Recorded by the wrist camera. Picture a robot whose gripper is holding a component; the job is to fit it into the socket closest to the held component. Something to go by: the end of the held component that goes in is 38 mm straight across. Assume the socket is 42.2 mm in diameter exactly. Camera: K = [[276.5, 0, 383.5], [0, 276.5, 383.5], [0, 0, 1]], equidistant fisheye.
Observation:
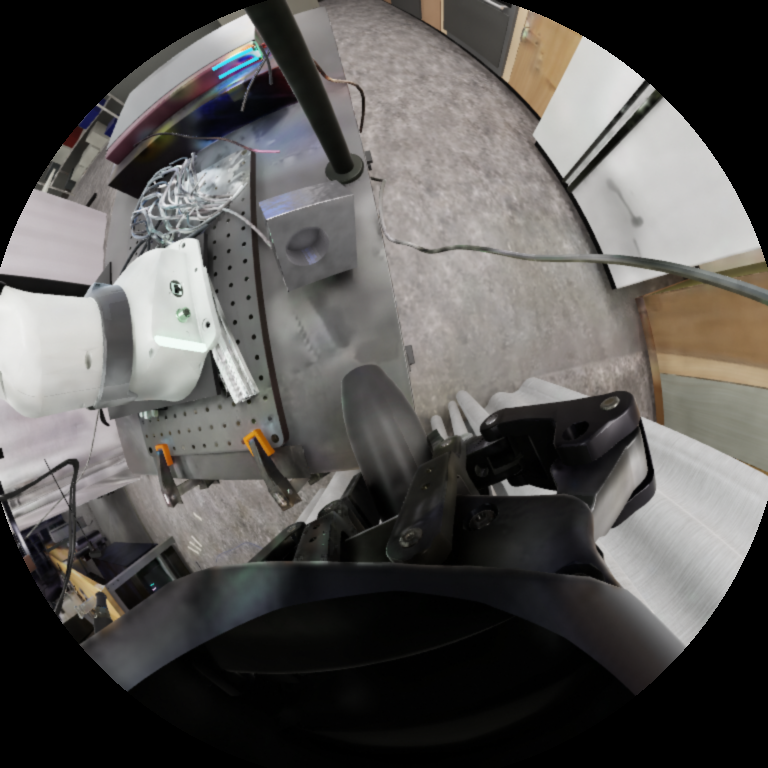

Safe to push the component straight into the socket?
Not yet. Tilt the component's back end 5° right, pivoting on its leading end. Shift the component 12.8 mm right and 7.0 mm to the far side. Then slide it straight in.
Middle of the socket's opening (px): (307, 246)
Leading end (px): (360, 375)
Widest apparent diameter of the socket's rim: 46 px
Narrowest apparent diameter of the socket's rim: 36 px
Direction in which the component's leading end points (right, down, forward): [-0.38, -0.83, 0.41]
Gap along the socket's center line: 145.8 mm
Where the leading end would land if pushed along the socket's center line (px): (292, 248)
